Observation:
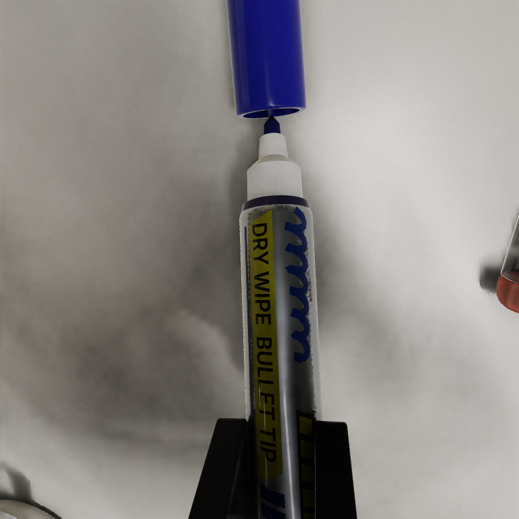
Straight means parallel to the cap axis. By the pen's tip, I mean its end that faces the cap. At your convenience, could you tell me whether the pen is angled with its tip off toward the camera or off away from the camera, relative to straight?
Away
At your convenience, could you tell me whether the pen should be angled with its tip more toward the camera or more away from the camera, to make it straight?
Toward
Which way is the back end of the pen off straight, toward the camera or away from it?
Toward the camera, by 23°.
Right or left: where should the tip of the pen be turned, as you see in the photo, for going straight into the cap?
left
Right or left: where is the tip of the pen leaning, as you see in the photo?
right
